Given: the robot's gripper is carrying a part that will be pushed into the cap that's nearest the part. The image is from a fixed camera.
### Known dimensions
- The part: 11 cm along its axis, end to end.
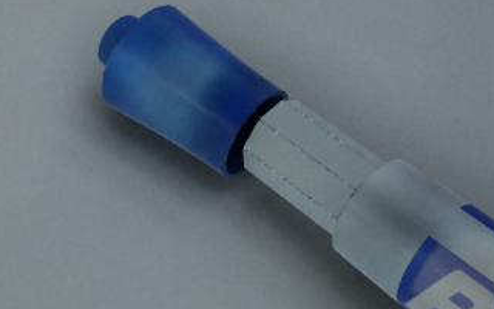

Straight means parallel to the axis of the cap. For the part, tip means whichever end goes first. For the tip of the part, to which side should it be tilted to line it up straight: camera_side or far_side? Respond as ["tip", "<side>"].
["tip", "camera_side"]
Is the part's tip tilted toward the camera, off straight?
No.
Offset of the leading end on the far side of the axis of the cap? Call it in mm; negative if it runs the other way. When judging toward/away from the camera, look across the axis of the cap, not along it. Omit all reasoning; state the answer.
-0.6
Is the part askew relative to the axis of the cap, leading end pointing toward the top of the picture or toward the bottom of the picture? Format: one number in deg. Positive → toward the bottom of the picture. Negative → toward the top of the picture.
-2
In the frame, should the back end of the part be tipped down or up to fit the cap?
up
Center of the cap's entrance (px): (255, 134)
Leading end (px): (271, 134)
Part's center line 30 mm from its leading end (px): (432, 252)
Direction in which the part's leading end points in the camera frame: [-0.66, -0.52, 0.53]
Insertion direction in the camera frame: [-0.73, -0.52, 0.45]
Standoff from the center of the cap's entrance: 2.1 mm
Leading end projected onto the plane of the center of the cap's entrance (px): (260, 126)
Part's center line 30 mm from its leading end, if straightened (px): (440, 250)
